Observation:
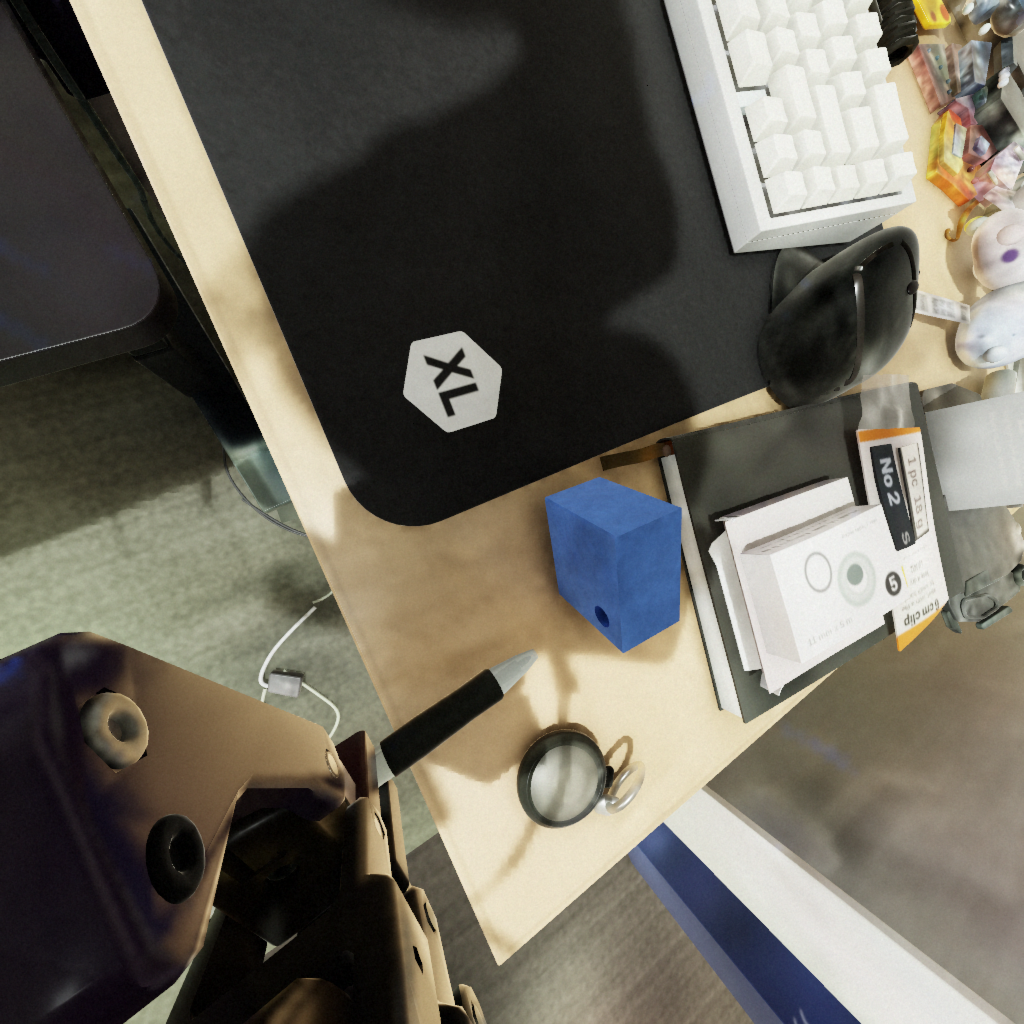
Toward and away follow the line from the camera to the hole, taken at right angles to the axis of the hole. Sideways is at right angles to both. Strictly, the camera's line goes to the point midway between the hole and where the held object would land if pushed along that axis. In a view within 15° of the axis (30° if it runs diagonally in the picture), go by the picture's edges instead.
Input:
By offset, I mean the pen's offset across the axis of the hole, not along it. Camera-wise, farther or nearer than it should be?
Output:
Farther
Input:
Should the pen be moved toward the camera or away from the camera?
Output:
toward the camera
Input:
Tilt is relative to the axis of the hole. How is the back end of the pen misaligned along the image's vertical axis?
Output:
Tilted down
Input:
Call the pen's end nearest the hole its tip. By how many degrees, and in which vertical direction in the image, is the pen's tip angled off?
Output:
7° up
